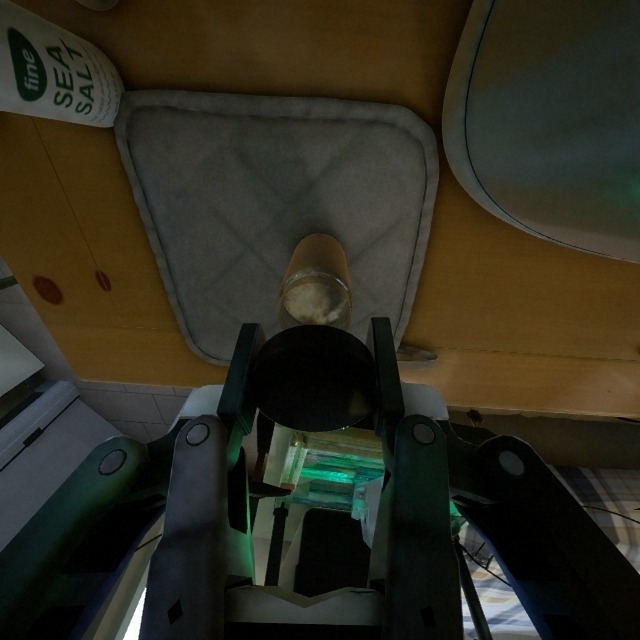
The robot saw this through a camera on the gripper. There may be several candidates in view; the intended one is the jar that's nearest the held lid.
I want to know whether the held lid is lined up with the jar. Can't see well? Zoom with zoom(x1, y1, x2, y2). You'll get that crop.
zoom(200, 210, 440, 450)
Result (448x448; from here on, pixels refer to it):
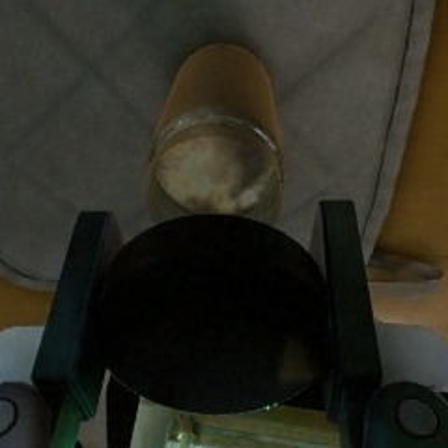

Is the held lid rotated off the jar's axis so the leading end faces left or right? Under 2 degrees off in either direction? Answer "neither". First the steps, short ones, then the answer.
Leading end at [214, 302]
10 mm back along its center line: [212, 343]
If it were straight, that would be at [212, 341]
The difference has a component of 1.0 px right
At about 5.57 px/mm, that's 1.0 / 5.57 = 0.2 mm
Its tail end leans asin(0.2 / 10) = 1° that way, so its leading end points left
Final answer: neither

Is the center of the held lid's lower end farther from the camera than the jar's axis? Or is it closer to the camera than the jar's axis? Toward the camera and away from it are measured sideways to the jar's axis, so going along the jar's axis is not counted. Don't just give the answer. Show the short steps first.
Leading end at [214, 302], jar at [213, 200]
Gap along the axis ≈ 35.2 mm
Pushed straight on, it lands at [221, 208]
Its miss has a component of 7.0 px farther from the camera
Scale that way ≈ 3.28 px/mm
Offset = 7.0 / 3.28 = 2.1 mm
Final answer: farther

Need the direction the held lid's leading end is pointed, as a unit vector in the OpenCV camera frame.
[0.02, -0.56, 0.83]

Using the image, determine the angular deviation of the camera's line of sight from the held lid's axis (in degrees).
46 degrees
